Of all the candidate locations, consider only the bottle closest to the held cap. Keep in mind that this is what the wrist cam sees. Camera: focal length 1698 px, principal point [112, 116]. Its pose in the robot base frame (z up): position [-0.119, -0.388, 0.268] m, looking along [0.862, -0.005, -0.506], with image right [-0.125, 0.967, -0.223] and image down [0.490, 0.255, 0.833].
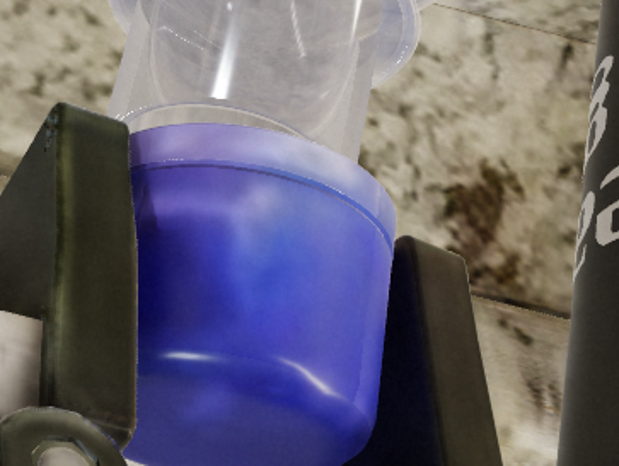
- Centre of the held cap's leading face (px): [236, 204]
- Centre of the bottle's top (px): [225, 168]
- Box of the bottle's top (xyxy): [100, 96, 352, 232]
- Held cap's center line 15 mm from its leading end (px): [217, 346]
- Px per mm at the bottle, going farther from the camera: 5.0
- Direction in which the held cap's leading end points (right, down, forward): [0.16, -0.85, 0.51]
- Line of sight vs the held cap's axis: 62°
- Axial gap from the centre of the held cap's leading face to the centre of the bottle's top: 3.9 mm
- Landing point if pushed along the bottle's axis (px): [244, 170]

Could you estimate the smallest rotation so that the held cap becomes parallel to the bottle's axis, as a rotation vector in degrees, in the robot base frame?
[4, 0, 0]

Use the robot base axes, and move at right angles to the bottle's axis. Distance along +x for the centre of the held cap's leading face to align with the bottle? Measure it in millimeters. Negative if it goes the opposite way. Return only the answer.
+0.6

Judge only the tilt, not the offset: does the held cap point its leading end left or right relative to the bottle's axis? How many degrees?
4° left

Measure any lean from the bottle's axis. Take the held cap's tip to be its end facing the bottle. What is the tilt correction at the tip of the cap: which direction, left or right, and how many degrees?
Right, 4°

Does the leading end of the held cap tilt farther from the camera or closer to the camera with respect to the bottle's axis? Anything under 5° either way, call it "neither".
neither

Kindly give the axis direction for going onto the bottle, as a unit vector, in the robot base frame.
[0.00, 0.00, -1.00]
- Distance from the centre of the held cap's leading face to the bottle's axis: 1.9 mm
